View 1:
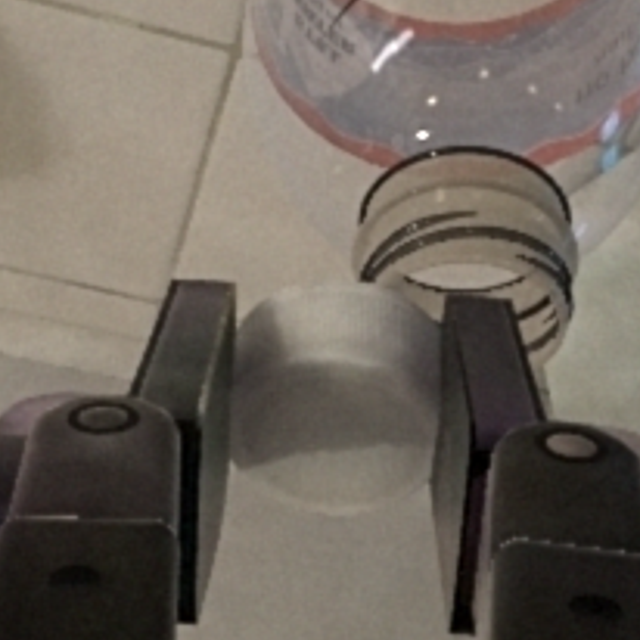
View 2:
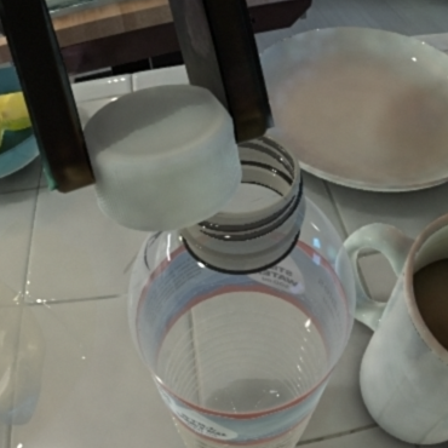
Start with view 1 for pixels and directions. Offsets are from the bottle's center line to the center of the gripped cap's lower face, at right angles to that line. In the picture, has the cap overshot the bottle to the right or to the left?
It has overshot to the left.
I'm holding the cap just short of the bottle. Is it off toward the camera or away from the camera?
It's off away from the camera.
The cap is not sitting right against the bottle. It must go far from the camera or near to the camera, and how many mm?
Near to the camera, by 1.4 mm.
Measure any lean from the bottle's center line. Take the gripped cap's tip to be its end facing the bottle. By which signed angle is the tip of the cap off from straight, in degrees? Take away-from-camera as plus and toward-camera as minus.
+8°
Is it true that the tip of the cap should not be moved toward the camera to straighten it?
No
